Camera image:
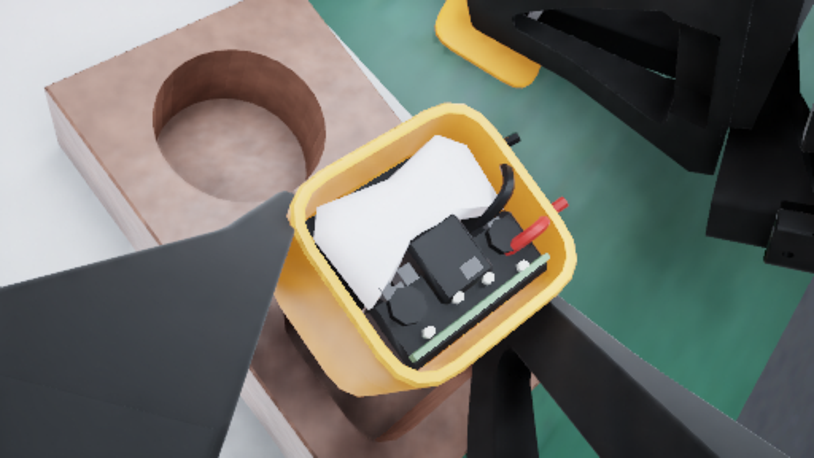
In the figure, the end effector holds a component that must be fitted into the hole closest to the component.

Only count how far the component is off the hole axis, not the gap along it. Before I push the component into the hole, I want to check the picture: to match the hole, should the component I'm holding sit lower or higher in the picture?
lower

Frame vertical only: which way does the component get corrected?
Toward the bottom

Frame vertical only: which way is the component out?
Toward the top

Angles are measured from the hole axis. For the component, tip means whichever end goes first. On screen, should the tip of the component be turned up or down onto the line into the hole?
down

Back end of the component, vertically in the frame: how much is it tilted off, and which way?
2°, down

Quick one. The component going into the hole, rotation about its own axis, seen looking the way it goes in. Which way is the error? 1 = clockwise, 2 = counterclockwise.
1

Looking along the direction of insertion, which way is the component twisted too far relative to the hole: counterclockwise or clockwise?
clockwise

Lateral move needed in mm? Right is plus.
10 mm
